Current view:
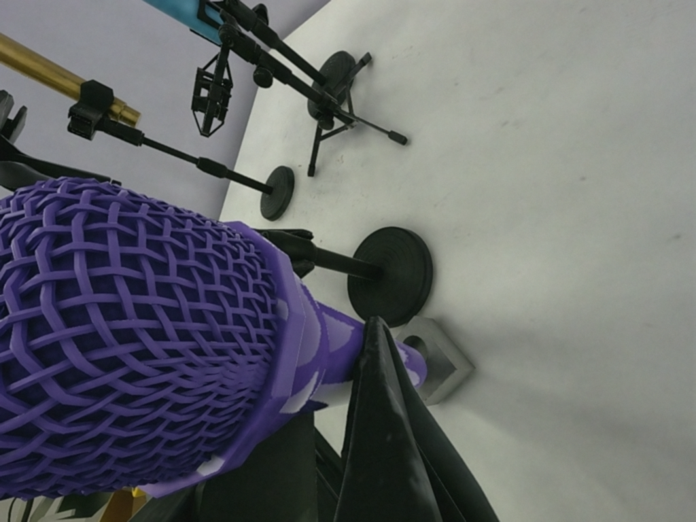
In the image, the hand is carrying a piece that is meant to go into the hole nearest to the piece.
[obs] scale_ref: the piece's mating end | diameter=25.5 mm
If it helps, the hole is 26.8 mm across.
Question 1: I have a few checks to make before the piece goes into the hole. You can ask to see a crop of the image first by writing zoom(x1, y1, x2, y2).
zoom(360, 320, 480, 440)
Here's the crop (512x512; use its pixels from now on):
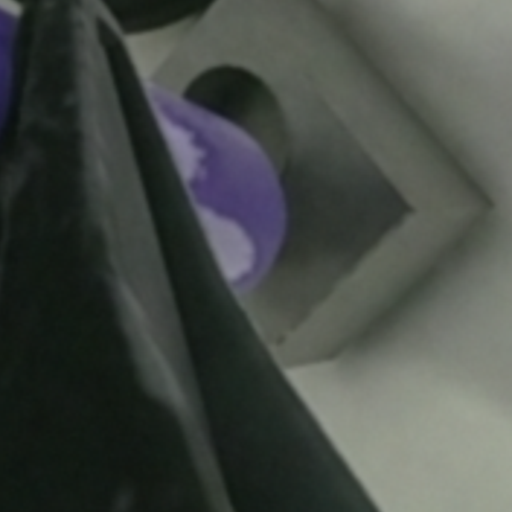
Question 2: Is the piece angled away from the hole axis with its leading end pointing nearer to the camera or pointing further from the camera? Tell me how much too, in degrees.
23 degrees further
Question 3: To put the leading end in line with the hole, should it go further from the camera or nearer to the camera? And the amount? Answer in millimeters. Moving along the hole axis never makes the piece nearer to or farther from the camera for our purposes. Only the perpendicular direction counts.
4.7 mm further
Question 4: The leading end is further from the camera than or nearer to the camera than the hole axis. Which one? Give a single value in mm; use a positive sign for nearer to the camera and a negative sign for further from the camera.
4.7
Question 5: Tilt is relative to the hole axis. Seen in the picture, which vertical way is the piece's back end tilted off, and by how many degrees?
Up, 3°
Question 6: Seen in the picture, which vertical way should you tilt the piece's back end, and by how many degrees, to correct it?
Down, 3°
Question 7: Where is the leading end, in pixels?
(217, 210)
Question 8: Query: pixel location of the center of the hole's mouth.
(228, 134)
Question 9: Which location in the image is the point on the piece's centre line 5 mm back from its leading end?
(211, 209)
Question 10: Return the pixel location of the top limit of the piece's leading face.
(213, 139)
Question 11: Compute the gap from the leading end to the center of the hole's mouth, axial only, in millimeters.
12.2
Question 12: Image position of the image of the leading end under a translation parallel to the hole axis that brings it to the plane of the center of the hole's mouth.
(255, 208)
